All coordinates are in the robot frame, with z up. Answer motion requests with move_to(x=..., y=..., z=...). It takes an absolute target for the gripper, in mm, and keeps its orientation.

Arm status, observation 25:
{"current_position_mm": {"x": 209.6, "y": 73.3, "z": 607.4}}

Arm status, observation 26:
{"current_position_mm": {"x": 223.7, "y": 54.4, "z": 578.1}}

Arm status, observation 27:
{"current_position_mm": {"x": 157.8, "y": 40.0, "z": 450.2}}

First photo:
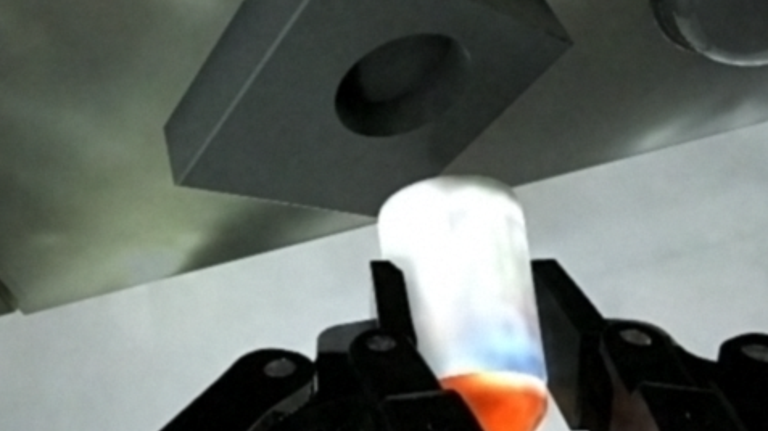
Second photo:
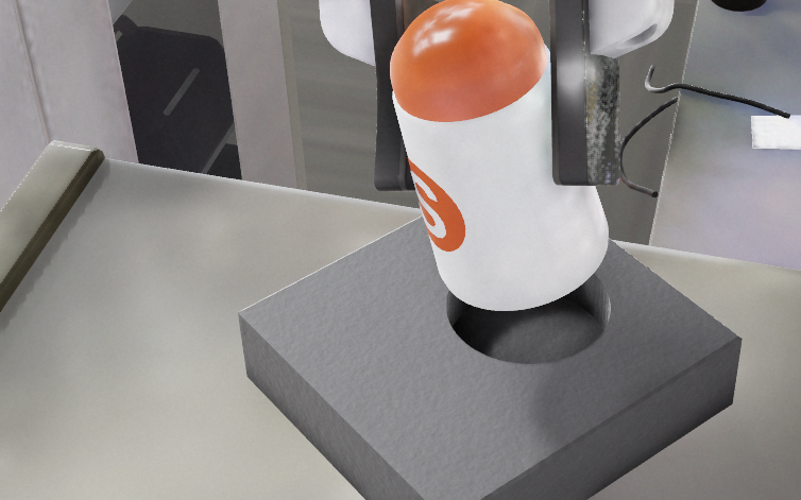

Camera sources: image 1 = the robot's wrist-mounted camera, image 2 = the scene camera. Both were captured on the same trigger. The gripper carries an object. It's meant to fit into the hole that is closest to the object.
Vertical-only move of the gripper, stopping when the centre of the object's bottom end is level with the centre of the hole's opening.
move_to(x=157.8, y=40.0, z=420.8)
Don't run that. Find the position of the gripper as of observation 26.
{"x": 223.7, "y": 54.4, "z": 578.1}
